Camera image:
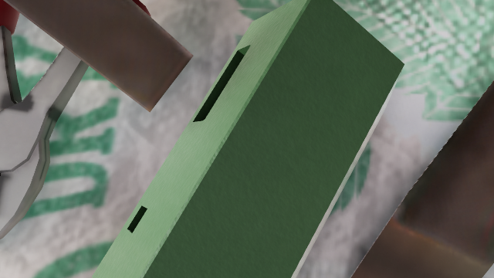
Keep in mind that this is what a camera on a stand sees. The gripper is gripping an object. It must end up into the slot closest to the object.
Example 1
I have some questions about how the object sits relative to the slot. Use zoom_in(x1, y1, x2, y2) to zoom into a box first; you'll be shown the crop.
zoom_in(70, 0, 280, 210)
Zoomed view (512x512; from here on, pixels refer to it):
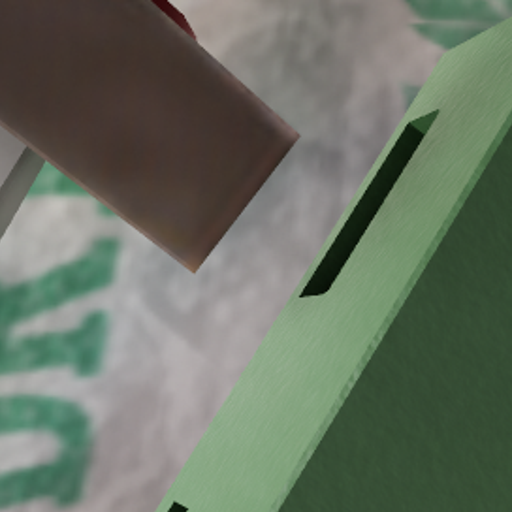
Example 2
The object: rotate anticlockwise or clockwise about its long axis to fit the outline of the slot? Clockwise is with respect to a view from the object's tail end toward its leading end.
anticlockwise
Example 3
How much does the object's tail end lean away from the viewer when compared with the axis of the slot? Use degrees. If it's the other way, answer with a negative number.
-5
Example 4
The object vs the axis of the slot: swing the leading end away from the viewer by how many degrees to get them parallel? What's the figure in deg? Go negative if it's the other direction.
-5
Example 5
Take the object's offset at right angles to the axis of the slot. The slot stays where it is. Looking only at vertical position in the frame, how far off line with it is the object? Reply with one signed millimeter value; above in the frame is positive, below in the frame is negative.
-8.7 mm
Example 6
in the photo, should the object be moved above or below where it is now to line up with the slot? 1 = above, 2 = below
1
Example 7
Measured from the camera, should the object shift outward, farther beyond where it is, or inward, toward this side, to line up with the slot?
Inward
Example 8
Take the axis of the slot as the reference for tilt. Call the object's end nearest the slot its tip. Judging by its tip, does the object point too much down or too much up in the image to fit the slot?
down
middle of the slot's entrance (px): [369, 203]
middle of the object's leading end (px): [246, 204]
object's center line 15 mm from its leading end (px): [145, 122]
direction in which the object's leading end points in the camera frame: [0.70, 0.58, 0.41]
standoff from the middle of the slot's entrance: 11.7 mm
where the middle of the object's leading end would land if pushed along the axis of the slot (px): [324, 260]
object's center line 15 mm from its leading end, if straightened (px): [139, 128]
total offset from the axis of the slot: 8.9 mm
